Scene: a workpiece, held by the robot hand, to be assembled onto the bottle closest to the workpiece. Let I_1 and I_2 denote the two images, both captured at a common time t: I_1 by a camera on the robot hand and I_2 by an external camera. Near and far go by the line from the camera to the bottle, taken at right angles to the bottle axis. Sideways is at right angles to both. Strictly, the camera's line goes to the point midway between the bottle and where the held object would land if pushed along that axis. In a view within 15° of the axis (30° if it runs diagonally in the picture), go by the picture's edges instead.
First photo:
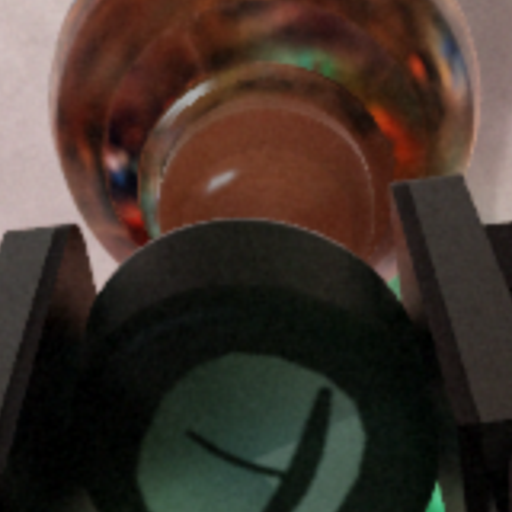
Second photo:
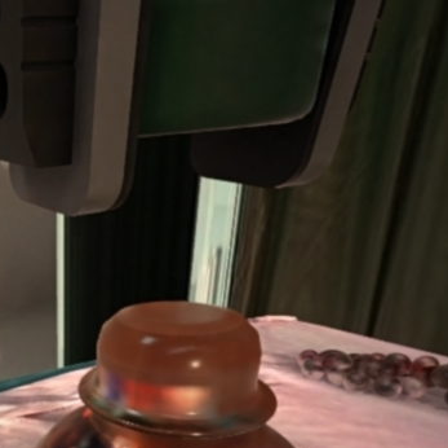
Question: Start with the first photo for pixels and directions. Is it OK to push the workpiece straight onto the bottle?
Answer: No. Tilt the workpiece's rear end 3° toward the camera, pivoting on its leading end. Shift the workpiece 2 mm right. Then push it straight on.

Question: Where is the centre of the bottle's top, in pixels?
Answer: (267, 233)

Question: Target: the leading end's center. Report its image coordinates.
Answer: (249, 353)

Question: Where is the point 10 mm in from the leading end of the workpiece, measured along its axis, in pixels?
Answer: (248, 417)

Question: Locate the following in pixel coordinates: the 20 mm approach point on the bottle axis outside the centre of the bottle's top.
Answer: (271, 312)

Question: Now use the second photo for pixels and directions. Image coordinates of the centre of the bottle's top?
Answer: (178, 312)

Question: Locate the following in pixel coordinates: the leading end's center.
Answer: (182, 132)

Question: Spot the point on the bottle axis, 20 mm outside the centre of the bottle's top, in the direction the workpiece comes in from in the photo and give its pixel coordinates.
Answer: (189, 185)

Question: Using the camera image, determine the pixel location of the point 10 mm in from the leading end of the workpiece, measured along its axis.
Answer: (190, 51)

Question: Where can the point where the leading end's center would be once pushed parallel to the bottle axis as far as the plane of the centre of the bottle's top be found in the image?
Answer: (168, 314)

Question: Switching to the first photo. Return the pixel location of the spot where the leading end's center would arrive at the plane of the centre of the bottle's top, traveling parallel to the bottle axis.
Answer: (247, 237)
